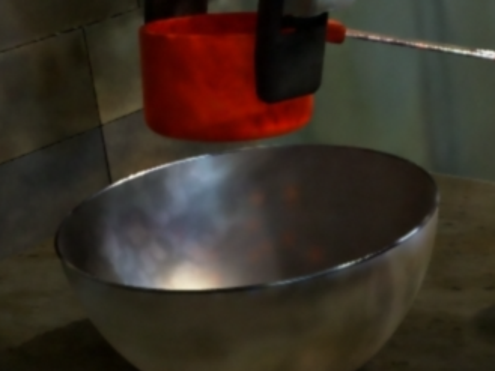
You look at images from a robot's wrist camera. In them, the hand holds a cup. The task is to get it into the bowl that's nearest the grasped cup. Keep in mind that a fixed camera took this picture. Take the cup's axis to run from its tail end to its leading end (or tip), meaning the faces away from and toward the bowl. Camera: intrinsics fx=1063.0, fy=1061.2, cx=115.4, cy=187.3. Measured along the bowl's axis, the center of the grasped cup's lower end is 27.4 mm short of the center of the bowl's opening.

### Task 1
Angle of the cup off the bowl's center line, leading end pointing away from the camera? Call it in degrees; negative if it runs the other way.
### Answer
-4
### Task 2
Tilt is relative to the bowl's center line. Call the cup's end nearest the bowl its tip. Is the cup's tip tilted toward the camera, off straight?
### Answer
Yes.
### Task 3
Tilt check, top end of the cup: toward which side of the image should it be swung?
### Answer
Left
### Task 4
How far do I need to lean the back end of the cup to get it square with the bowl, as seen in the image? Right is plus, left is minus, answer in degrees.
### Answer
-6°
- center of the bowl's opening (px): (241, 206)
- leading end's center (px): (228, 125)
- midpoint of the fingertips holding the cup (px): (226, 76)
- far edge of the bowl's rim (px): (232, 150)
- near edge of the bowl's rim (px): (252, 284)
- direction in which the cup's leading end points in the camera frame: [0.06, 0.96, 0.27]
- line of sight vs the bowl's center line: 69°
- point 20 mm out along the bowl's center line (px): (232, 147)
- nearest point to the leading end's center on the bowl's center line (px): (229, 125)
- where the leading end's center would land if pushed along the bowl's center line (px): (240, 206)
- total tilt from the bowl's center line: 7°
